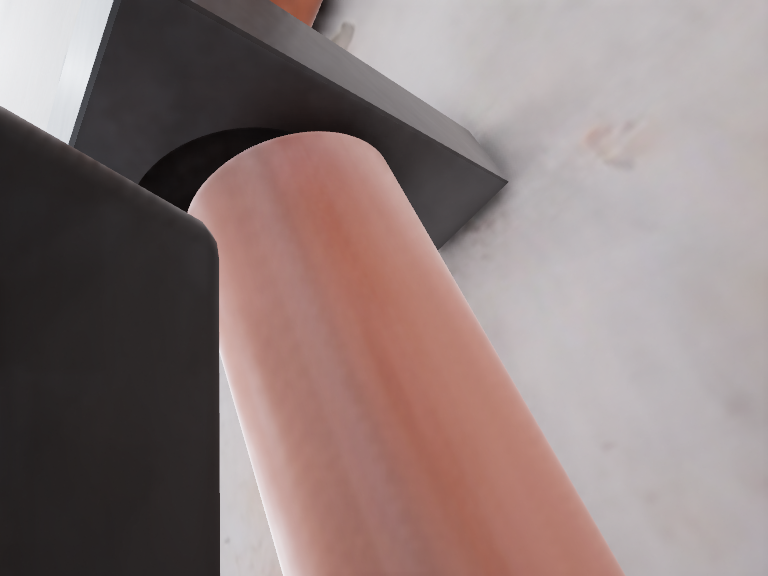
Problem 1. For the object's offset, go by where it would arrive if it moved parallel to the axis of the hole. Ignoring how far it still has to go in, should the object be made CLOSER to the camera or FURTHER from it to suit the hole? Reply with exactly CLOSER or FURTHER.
FURTHER
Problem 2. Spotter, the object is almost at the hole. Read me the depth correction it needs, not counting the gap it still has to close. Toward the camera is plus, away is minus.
-4.2 mm
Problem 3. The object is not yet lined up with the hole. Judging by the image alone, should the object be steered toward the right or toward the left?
Toward the left
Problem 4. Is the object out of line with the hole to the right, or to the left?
right
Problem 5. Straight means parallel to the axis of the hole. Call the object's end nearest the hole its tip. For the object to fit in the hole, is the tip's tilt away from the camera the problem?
No
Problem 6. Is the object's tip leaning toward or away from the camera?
It's leaning toward the camera.
